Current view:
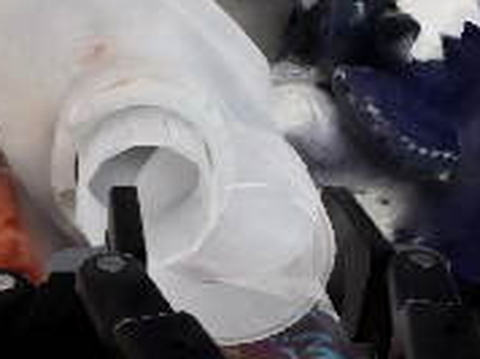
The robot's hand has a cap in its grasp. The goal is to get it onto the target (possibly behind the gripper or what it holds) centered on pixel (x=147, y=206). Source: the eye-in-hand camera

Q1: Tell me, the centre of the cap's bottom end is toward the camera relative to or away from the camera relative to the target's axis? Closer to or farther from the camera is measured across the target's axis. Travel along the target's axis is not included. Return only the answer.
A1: toward
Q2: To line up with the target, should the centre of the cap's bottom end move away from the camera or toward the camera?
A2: away
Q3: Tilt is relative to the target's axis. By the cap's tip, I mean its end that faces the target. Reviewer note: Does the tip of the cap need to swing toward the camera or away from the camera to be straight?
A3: The tip needs to swing 6° away from the camera.
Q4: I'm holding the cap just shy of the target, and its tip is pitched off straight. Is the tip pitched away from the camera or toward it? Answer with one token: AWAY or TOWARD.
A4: TOWARD
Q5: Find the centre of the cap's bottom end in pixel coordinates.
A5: (222, 208)
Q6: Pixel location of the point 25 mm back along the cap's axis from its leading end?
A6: (239, 267)
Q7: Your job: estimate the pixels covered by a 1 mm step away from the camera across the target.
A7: 3.3
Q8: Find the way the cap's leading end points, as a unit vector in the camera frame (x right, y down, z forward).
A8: [-0.02, -0.45, 0.89]
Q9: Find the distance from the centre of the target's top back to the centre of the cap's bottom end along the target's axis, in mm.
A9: 22.0 mm
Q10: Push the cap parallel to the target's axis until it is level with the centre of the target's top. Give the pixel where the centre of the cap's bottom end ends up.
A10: (210, 175)
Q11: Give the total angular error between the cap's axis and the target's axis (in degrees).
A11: 6 degrees
